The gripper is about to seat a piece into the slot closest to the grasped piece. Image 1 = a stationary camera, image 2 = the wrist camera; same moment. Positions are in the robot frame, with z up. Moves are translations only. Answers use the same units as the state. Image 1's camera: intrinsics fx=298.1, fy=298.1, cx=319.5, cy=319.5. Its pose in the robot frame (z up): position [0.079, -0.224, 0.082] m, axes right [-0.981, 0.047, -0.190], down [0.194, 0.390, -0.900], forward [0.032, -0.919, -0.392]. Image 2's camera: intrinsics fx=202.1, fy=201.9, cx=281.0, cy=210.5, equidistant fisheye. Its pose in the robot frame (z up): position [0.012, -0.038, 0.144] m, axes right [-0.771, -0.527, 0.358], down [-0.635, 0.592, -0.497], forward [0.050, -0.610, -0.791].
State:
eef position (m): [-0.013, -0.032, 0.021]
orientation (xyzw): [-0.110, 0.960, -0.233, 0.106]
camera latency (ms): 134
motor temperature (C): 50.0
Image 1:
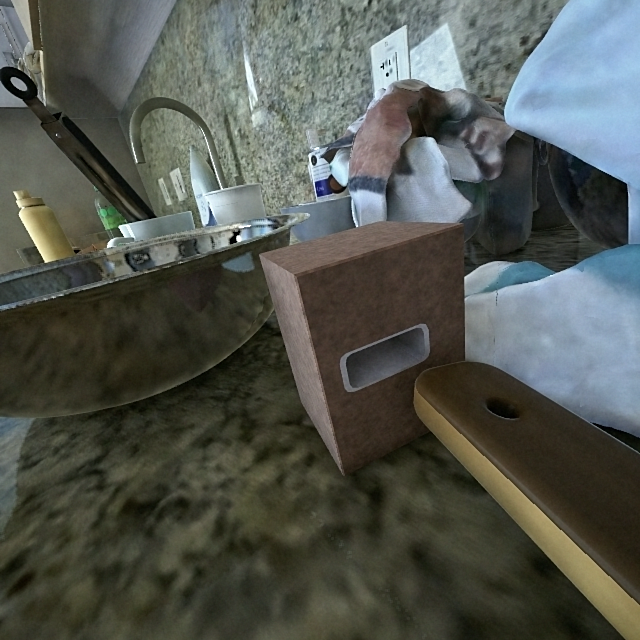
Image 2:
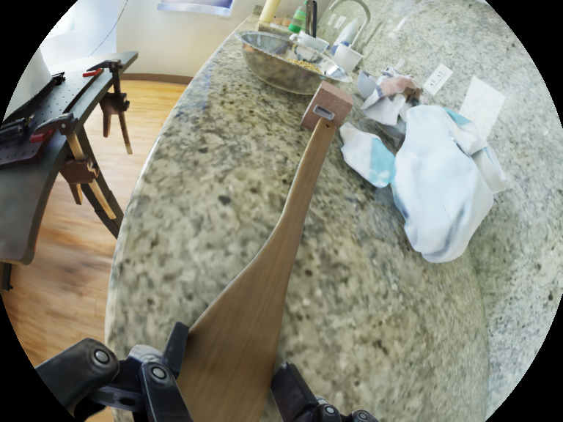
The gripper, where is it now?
[-0.013, -0.032, 0.021]
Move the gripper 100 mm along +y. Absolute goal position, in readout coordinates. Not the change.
[-0.013, 0.068, 0.021]
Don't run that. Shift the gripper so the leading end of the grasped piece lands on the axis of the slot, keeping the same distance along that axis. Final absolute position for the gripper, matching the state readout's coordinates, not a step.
[-0.003, -0.029, 0.027]
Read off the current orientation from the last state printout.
[-0.110, 0.960, -0.233, 0.106]
